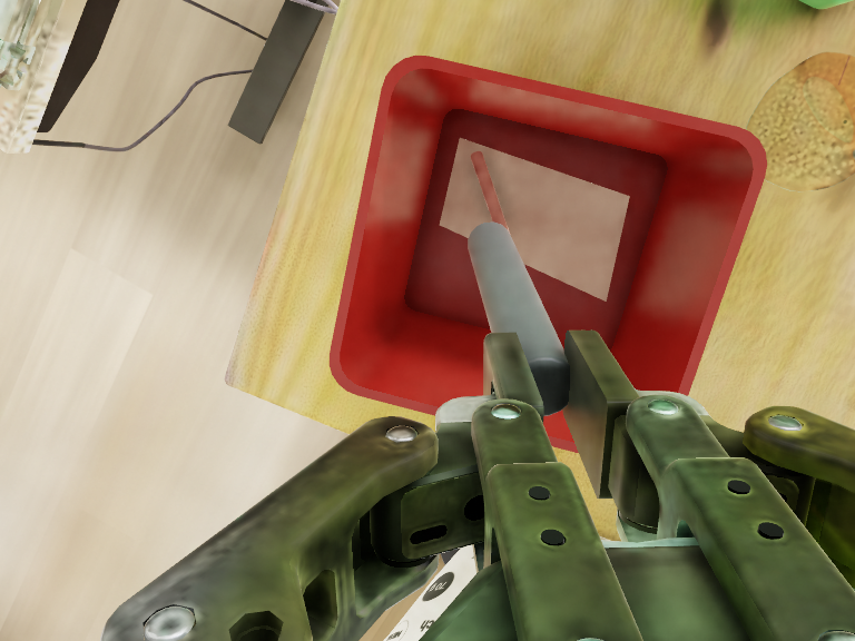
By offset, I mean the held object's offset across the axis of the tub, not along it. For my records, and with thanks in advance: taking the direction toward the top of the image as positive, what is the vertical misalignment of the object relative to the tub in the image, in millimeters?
+11.6 mm
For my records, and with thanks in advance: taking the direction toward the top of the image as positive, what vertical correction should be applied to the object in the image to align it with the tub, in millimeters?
-11.6 mm
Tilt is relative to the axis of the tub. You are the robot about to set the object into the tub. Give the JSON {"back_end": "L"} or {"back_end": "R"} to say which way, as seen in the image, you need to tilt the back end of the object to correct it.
{"back_end": "L"}
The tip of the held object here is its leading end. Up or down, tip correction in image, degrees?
Down 10°
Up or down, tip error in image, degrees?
Up 10°
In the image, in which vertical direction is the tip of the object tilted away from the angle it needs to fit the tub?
Up
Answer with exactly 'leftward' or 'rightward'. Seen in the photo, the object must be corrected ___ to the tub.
rightward
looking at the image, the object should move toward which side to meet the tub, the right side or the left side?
the right side
